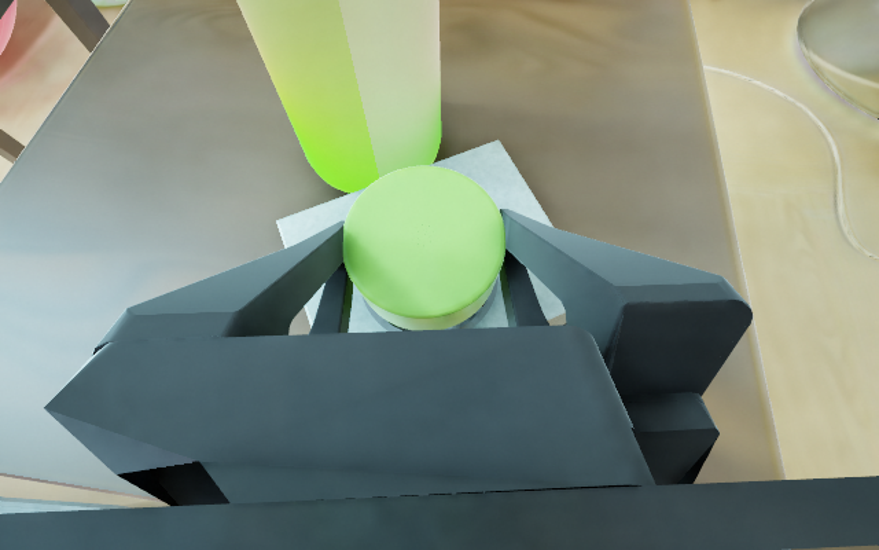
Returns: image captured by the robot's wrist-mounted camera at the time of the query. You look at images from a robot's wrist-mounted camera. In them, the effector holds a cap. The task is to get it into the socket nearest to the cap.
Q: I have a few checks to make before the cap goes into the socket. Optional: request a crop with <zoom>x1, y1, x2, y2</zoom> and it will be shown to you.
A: <zoom>320, 130, 600, 410</zoom>
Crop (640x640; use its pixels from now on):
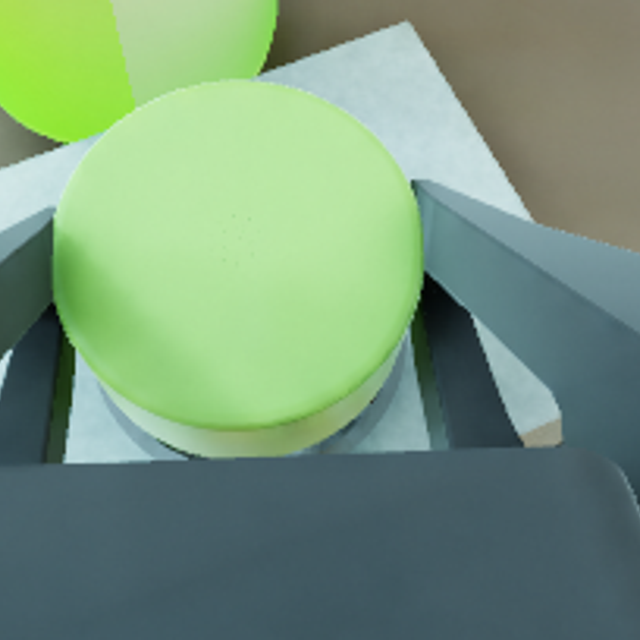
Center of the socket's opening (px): [248, 330]
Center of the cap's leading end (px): [243, 300]
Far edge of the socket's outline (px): [238, 206]
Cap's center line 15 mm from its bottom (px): [238, 262]
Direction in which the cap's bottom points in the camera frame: [0.01, 0.31, 0.95]
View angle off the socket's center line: 22.9°
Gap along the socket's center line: 22 mm
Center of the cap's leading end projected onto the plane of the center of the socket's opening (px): [248, 355]
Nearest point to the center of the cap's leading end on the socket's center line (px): [244, 272]

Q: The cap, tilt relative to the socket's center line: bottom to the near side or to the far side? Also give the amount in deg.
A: 4.6° to the far side

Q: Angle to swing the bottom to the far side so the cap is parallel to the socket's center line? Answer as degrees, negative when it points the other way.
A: -4.6

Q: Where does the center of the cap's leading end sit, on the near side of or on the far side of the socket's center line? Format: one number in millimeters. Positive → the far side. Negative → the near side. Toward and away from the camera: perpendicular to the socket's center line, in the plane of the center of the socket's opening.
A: -5

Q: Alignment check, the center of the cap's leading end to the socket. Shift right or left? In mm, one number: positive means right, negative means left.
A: 0
